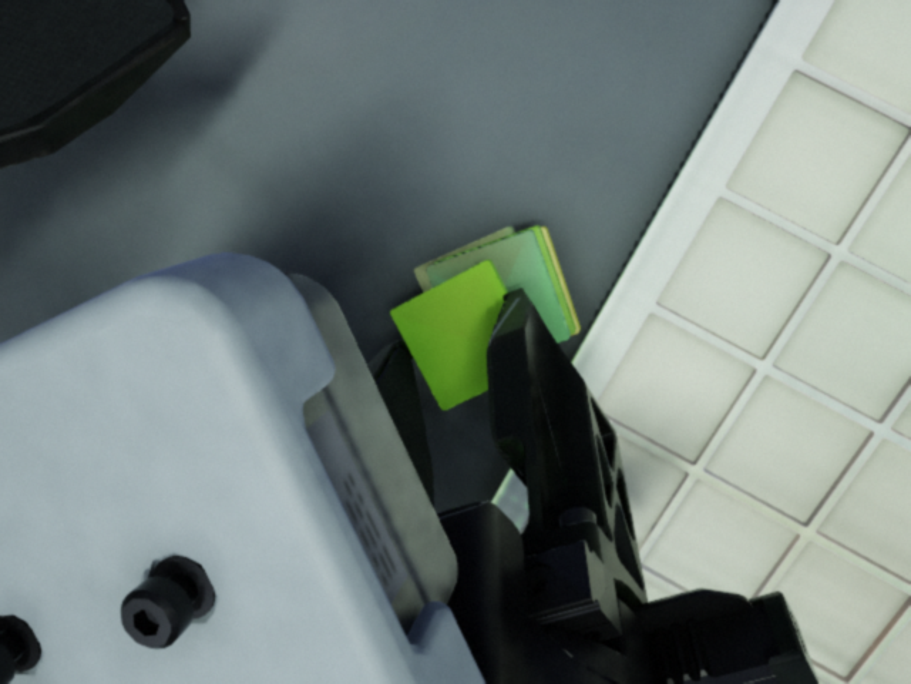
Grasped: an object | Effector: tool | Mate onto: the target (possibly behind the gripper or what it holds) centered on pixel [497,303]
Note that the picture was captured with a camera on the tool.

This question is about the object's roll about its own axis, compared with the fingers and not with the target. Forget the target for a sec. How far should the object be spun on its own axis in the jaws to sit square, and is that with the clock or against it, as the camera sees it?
6 degrees with the clock
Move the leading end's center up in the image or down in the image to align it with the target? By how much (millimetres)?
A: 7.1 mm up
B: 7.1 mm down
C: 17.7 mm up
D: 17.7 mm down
A
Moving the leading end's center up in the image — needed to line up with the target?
yes
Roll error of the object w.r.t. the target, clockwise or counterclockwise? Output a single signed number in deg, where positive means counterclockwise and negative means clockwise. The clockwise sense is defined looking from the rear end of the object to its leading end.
8
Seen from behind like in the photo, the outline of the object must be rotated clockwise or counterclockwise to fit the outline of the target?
clockwise
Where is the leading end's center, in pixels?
[467, 334]
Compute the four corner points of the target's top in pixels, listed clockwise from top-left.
[423, 267], [531, 228], [571, 339], [464, 373]
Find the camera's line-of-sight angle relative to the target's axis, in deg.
14 degrees
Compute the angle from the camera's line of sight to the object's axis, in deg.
17 degrees
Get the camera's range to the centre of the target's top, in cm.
19.6 cm
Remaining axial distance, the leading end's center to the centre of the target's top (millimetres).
Unclear when looking along the axis: about 0 to 12 mm. A look from the side would settle it.
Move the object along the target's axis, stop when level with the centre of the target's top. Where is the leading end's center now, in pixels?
[469, 332]
